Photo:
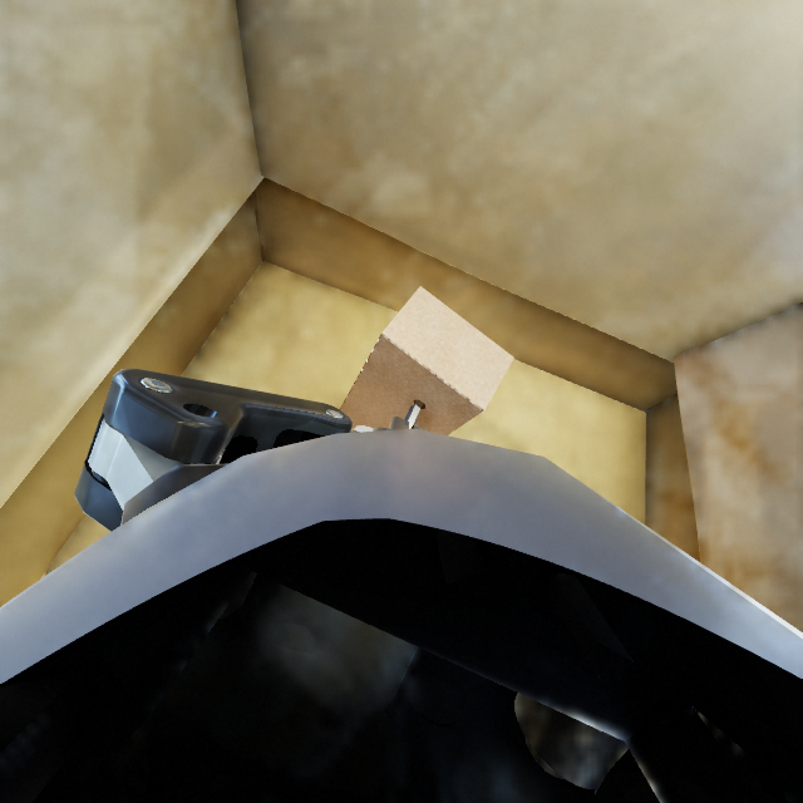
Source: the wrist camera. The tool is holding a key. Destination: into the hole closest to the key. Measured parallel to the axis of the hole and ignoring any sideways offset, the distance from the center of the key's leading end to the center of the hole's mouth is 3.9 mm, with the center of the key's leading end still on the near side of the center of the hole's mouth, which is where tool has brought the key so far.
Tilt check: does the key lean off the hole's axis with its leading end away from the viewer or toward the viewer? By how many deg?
Can't tell exactly from this view: somewhere between 7 degrees away and 37 degrees away. A closer look or another angle would help.
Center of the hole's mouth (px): [419, 404]
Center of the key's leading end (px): [415, 408]
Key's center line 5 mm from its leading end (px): [412, 416]
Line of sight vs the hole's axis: 61 degrees
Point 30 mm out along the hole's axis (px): [385, 454]
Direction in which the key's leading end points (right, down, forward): [0.33, -0.68, 0.65]
